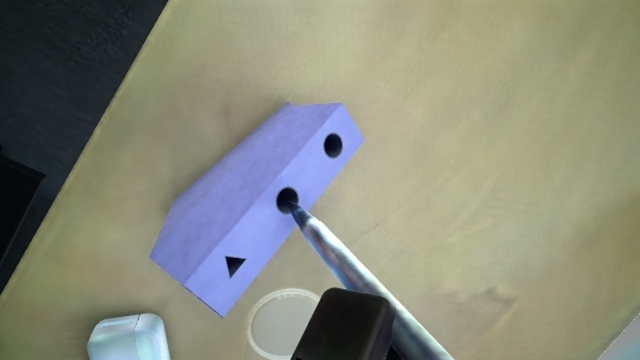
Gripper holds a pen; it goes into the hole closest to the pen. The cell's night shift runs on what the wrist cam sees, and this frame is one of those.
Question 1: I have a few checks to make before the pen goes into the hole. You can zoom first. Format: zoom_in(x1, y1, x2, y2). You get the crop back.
zoom_in(240, 140, 350, 250)
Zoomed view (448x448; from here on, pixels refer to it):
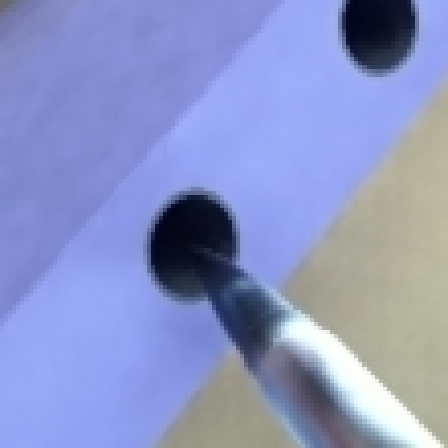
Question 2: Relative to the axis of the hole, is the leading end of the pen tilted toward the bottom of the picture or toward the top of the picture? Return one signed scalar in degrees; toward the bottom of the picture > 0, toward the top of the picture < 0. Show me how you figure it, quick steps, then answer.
Leading end at (194, 249)
30 mm back along its center line: (300, 369)
If it were straight, that would be at (377, 296)
The difference has a component of 89.9 px toward the bottom of the picture
At about 10.8 px/mm, that's 89.9 / 10.8 = 8.3 mm
Its rear end leans asin(8.3 / 30) = 16° that way, so its leading end points toward the top of the picture
So: -16
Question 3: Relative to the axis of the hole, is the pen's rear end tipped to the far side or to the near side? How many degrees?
Near side, 11°
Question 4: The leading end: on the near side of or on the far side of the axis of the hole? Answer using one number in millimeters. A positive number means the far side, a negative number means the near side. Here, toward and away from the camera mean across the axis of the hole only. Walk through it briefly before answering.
Leading end at (194, 249), hole at (193, 246)
Gap along the axis ≈ 1.1 mm
Pushed straight in, it lands at (189, 248)
Its miss has a component of 3.8 px to the near side
Scale that way ≈ 7.47 px/mm
Offset = 3.8 / 7.47 = 0.5 mm
So: -0.5
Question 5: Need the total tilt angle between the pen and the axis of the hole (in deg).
20°
